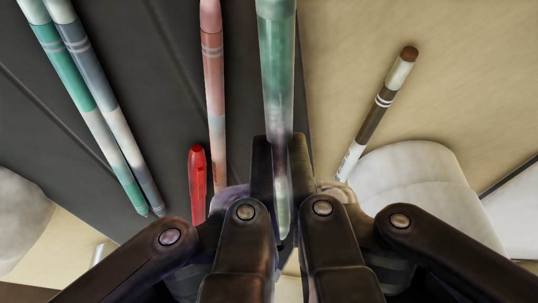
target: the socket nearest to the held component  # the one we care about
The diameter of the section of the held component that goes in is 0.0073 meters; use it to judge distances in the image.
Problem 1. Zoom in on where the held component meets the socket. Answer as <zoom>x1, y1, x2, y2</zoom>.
<zoom>220, 200, 320, 300</zoom>
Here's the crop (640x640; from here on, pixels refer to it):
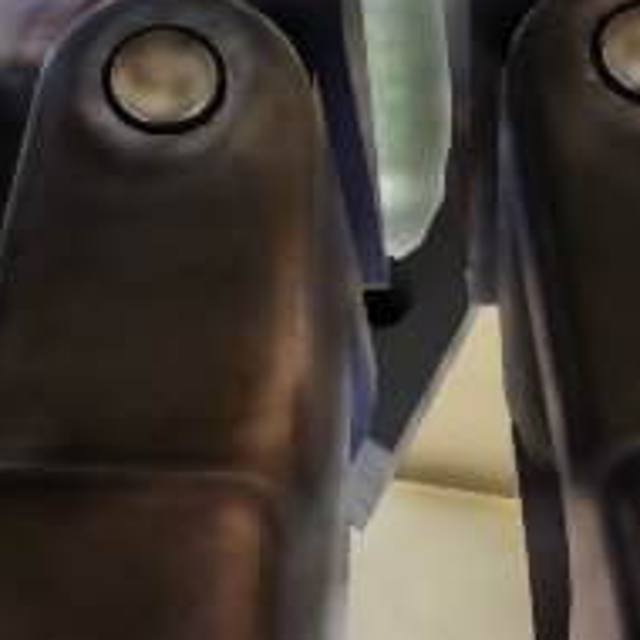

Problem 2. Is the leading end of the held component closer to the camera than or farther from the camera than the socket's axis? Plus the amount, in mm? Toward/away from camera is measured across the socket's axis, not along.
closer, 2.5 mm

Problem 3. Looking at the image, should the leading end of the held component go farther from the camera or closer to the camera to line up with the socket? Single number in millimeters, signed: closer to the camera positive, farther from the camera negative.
-2.5

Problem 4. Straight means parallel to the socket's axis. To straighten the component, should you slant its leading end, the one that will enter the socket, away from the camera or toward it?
toward

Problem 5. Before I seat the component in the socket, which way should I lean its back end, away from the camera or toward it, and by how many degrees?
Away from the camera, by 2.6 degrees.

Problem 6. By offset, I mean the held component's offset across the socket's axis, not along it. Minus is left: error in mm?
1.0 mm
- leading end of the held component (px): (397, 251)
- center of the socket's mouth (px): (375, 289)
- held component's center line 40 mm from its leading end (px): (392, 65)
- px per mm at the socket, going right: 9.8
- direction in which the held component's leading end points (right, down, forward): [0.04, 0.59, 0.81]
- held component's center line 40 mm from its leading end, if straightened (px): (455, 62)
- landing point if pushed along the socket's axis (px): (378, 315)
